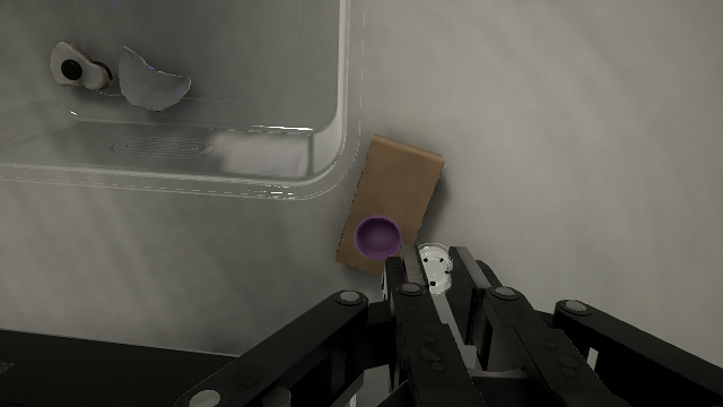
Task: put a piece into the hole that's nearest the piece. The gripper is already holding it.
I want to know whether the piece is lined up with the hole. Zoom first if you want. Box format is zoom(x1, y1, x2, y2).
zoom(320, 137, 590, 407)
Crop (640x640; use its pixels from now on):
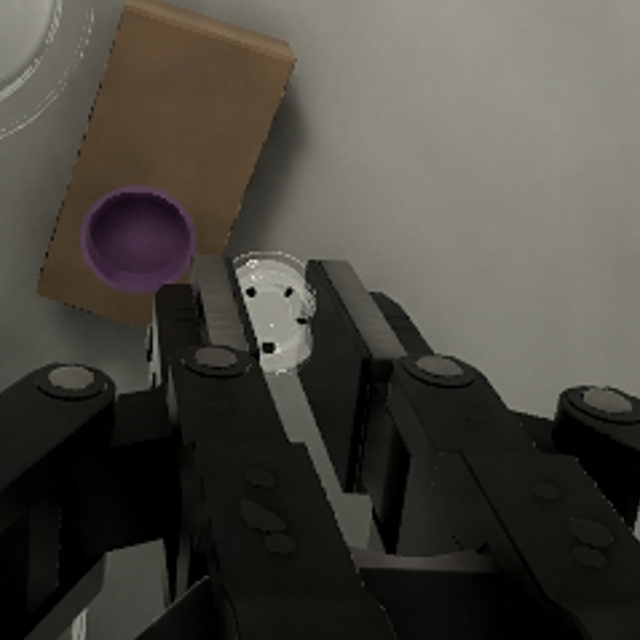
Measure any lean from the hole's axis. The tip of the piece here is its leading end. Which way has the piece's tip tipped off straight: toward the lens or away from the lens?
Away from the lens, by 7°.
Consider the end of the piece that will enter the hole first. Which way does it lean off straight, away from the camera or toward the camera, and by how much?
Away from the camera, 7°
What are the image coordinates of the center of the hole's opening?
(137,240)
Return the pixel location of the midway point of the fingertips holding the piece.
(264,312)
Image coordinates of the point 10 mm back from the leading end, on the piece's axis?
(270,322)
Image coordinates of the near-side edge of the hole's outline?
(136,191)
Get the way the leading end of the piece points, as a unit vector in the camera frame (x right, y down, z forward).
[0.09, -0.19, 0.98]
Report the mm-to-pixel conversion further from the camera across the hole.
4.6
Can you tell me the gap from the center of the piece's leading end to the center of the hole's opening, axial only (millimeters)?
24.5
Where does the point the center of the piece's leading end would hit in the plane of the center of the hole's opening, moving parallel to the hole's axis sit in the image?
(256,247)
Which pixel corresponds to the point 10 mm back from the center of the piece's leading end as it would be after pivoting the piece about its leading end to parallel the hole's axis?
(269,328)
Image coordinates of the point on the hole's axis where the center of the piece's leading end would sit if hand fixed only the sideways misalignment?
(130,293)
